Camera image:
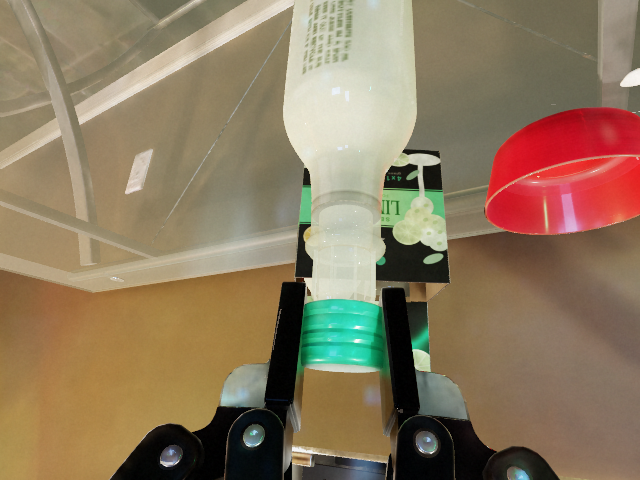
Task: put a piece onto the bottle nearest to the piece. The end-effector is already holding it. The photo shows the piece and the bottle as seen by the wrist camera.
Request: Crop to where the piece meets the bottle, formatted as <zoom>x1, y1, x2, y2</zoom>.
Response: <zoom>290, 260, 430, 400</zoom>
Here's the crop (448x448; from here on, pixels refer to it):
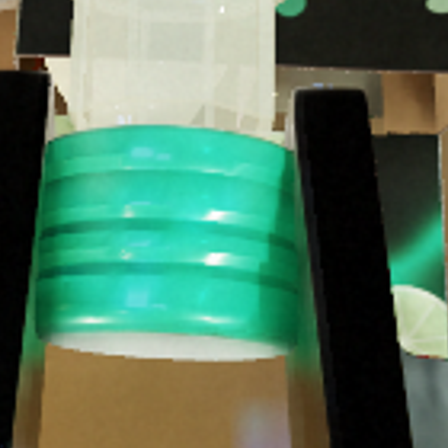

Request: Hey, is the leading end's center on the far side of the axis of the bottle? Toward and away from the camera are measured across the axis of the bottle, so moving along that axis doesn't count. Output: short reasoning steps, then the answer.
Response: Leading end at (169, 156), bottle at (171, 124)
Gap along the axis ≈ 2.4 mm
Pushed straight on, it lands at (170, 132)
Its miss has a component of 7.6 px to the far side
Scale that way ≈ 2.47 px/mm
Offset = 7.6 / 2.47 = 3.1 mm
So: Yes

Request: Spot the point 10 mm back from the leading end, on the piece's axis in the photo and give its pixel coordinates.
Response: (166, 262)

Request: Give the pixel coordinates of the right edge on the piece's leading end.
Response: (304, 162)

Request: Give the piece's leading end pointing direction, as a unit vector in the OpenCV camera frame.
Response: [0.06, -0.92, 0.39]

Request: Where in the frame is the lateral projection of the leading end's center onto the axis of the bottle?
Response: (170, 149)

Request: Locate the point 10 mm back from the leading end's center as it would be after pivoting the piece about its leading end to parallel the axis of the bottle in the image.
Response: (166, 262)

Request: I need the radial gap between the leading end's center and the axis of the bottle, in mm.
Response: 3.1
